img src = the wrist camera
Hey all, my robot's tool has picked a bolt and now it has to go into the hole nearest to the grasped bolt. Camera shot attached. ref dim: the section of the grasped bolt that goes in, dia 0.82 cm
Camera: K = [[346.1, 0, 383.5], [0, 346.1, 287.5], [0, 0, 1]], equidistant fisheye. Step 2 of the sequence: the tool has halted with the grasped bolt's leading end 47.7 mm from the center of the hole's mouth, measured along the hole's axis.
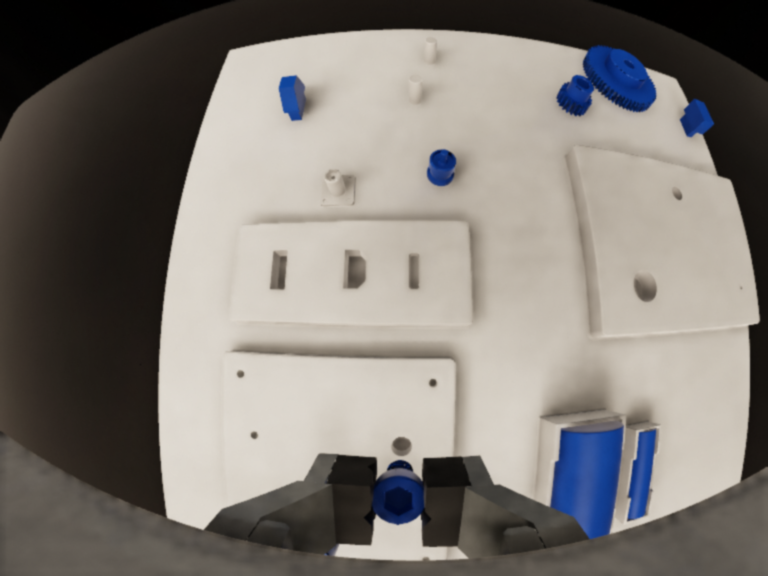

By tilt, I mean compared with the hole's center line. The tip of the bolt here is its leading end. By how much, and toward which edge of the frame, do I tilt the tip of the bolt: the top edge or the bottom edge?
4° toward the top edge
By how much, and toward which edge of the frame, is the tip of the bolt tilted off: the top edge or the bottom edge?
4° toward the bottom edge
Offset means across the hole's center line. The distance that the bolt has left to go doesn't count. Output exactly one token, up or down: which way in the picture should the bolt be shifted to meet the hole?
down
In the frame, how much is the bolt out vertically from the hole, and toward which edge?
4.0 mm, toward the top edge
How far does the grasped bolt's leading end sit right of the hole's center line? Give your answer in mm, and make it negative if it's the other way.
-0.3
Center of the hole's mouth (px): [401, 446]
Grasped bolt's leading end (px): [399, 472]
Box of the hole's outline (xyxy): [391, 437, 411, 455]
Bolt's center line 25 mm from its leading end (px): [398, 497]
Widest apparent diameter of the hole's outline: 20 px
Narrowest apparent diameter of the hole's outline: 19 px
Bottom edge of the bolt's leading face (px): [399, 484]
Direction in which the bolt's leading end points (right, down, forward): [0.06, 0.27, 0.96]
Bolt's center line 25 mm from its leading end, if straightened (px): [398, 503]
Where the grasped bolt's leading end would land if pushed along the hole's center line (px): [400, 438]
